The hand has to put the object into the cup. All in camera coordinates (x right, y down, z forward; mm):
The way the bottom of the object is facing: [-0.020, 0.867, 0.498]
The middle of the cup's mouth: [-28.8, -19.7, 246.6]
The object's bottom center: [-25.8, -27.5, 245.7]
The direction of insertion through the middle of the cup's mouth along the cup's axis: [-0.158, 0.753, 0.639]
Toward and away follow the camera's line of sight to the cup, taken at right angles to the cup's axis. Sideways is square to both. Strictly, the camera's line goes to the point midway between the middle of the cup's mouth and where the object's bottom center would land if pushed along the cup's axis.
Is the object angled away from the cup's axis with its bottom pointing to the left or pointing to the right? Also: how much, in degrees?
8 degrees right
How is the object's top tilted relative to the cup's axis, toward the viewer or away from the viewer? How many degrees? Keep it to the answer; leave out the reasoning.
11 degrees away
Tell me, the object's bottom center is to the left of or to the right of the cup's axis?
right
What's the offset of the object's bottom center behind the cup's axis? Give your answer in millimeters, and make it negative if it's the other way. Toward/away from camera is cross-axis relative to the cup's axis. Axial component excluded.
4
